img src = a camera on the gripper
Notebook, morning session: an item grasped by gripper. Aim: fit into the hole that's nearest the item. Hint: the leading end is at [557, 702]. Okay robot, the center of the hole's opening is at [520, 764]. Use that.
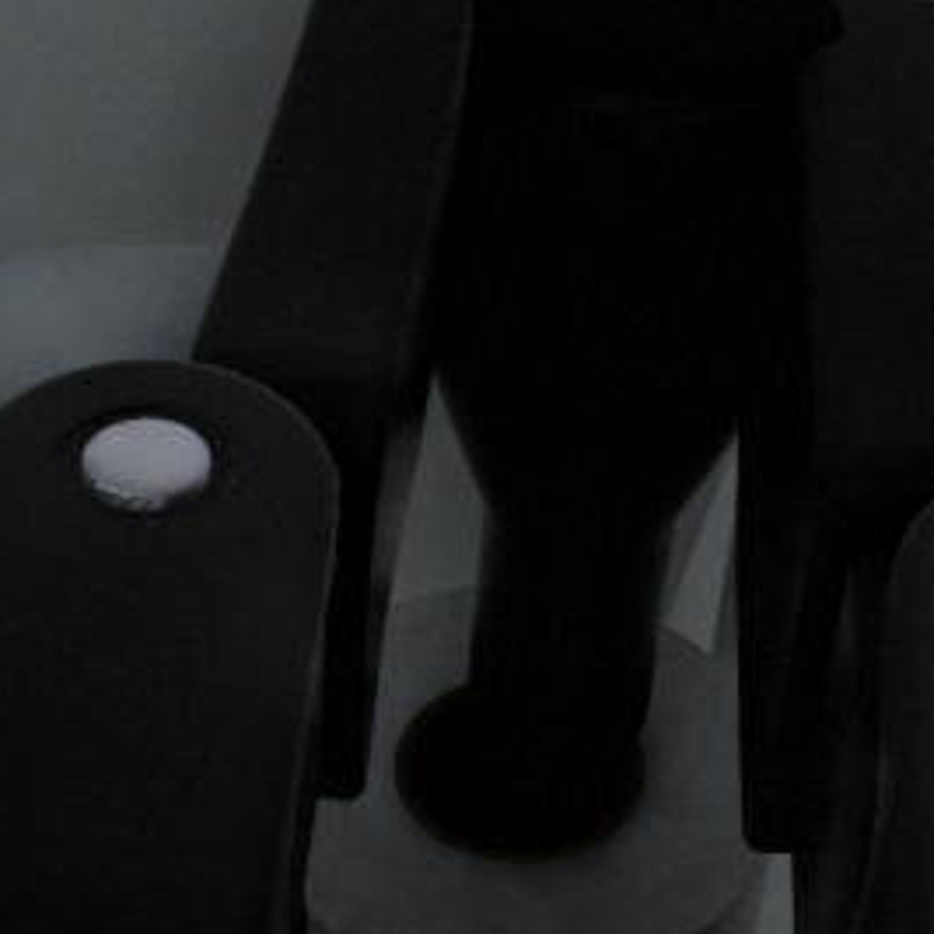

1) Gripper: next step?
Move the item 1.8 mm left and 4.9 mm closer to the camera. Then push it straight in.

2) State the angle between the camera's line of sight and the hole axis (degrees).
42 deg

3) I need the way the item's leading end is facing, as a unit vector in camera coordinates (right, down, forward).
[-0.11, 0.78, 0.62]

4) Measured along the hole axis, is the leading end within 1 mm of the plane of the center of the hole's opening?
Yes

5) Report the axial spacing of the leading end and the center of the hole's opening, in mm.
0.2 mm

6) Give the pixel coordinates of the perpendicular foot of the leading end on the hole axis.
[520, 761]

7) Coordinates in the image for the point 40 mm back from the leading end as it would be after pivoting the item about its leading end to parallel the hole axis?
[620, 126]

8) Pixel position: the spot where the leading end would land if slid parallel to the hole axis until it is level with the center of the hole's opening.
[556, 705]
